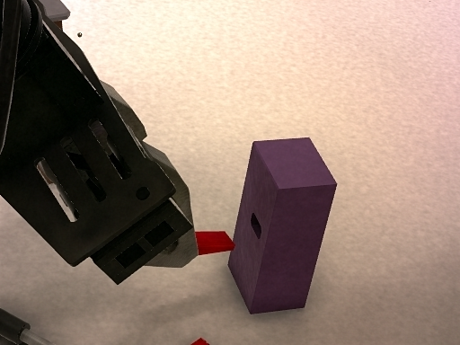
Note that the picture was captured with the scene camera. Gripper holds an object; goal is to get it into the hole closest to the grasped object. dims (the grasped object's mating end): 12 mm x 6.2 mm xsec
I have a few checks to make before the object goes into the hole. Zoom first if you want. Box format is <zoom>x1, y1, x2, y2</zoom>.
<zoom>190, 170, 320, 300</zoom>
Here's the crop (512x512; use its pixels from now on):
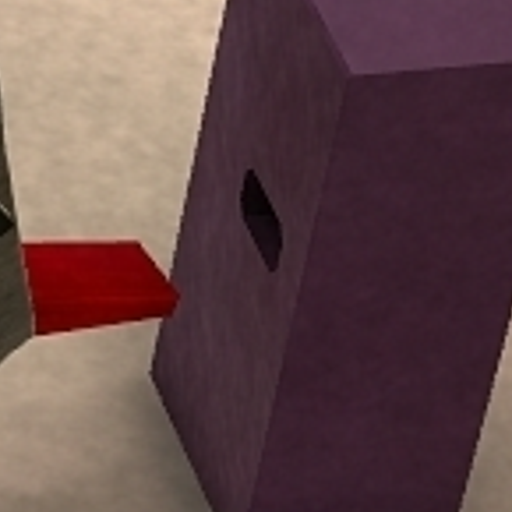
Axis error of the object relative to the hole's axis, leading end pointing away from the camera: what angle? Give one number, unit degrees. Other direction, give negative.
16
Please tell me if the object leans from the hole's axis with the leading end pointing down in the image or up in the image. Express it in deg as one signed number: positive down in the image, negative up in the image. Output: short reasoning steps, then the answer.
Leading end at [159, 278]
10 mm back along its center line: [92, 284]
If it were straight, that would be at [82, 286]
The difference has a component of 1.4 px up in the image
At about 8.21 px/mm, that's 1.4 / 8.21 = 0.2 mm
Its tail end leans asin(0.2 / 10) = 1° that way, so its leading end points down in the image
Answer: 1
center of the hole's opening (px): [261, 220]
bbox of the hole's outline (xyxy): [240, 168, 282, 272]
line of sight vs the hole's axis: 69 deg
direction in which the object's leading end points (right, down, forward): [0.82, -0.03, 0.58]
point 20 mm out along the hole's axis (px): [108, 235]
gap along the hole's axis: 12.4 mm
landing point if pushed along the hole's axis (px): [253, 269]
